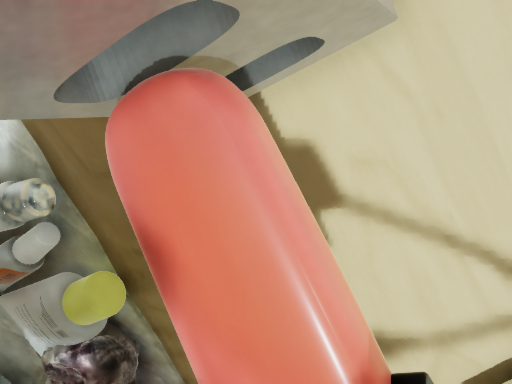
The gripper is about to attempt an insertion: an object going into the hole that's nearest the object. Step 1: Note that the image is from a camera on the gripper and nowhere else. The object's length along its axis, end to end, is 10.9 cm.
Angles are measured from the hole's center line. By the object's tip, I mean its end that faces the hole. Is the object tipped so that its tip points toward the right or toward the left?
Its tip points toward the left.

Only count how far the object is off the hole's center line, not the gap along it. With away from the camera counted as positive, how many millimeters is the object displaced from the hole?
4 mm

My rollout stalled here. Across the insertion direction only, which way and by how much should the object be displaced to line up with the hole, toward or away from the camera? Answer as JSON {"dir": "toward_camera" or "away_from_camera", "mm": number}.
{"dir": "toward_camera", "mm": 4}

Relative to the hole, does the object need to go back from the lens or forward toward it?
Forward toward the lens, 4 mm.

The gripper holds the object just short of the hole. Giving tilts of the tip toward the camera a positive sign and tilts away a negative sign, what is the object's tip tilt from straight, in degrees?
+5°
